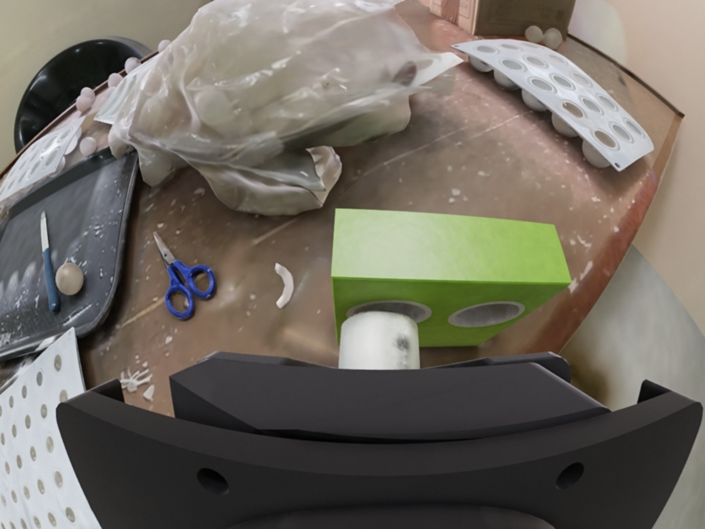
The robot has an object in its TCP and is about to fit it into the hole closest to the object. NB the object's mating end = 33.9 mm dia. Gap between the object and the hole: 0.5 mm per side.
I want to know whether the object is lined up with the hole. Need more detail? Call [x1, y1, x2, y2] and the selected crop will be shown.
[290, 240, 450, 400]
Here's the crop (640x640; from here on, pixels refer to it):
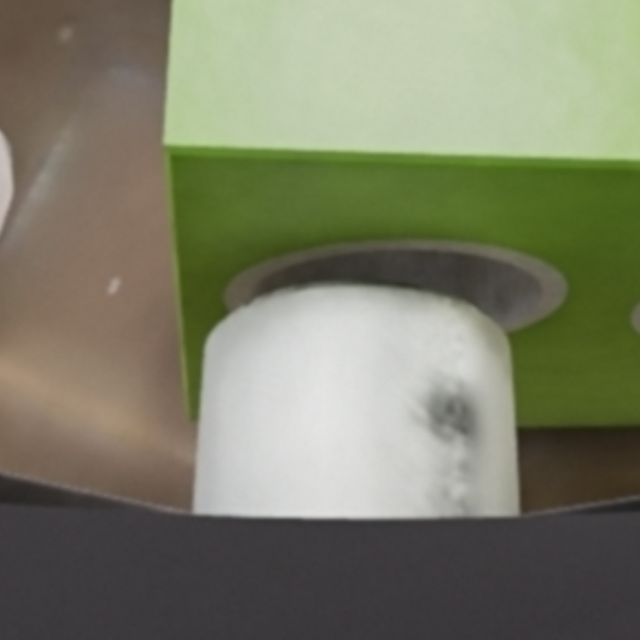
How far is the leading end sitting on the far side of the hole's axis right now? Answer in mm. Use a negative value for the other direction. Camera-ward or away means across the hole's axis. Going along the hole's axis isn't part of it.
-5.7
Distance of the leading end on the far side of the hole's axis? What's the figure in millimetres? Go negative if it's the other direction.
-5.7
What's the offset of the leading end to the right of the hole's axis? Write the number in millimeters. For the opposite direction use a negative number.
-4.5
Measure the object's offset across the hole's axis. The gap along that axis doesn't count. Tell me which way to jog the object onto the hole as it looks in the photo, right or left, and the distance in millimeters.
Right, 4.5 millimeters
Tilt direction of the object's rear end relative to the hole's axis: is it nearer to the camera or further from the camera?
nearer
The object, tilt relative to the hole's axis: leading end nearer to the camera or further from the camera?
further
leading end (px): (357, 347)
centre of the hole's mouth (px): (395, 301)
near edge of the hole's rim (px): (397, 249)
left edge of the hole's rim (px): (248, 303)
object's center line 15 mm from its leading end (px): (356, 472)
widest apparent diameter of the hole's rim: 294 px
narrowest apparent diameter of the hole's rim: 92 px
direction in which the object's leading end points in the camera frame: [0.05, -0.79, 0.61]
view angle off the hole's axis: 71.8°
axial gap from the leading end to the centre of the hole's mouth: 7.2 mm
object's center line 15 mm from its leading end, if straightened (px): (357, 478)
